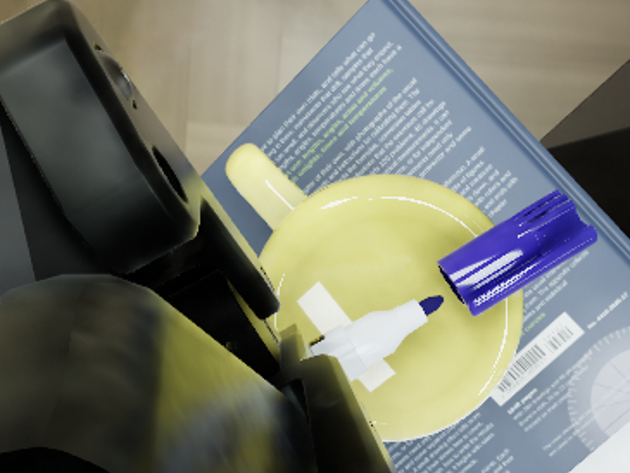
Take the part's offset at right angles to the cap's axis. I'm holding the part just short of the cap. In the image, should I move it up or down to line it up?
up
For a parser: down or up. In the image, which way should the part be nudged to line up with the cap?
up
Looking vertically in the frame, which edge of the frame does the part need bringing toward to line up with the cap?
The top edge
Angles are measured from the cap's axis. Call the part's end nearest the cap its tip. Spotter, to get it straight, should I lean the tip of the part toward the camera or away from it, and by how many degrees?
Toward the camera, 9°
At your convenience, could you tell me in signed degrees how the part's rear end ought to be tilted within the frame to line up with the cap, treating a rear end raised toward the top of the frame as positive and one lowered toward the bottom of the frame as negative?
-2°
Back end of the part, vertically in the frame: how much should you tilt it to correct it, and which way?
2°, down
